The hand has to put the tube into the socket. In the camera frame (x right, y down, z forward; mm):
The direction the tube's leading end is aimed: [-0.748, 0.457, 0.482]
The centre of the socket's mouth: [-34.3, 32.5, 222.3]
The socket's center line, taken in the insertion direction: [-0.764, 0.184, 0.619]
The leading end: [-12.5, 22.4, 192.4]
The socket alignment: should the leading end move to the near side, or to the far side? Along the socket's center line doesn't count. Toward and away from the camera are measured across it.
far side
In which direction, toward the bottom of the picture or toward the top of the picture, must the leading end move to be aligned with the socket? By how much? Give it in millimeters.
down, 3.4 mm
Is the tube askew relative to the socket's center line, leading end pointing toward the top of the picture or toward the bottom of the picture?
down
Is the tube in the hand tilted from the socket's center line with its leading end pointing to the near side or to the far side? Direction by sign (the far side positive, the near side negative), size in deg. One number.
-6
